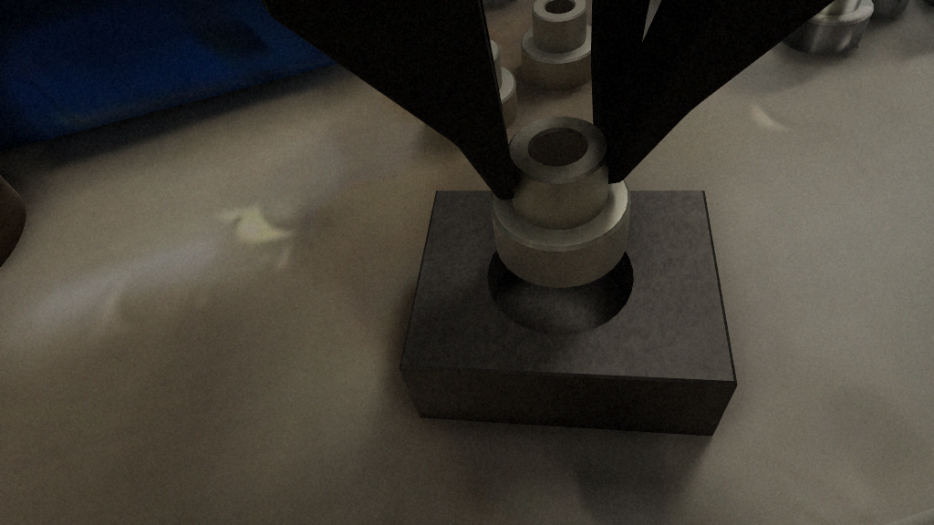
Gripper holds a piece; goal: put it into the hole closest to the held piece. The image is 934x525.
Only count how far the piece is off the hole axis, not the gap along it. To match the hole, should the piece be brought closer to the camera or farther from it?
Closer

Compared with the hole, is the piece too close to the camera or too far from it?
Too far

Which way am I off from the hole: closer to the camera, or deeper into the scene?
Deeper into the scene.
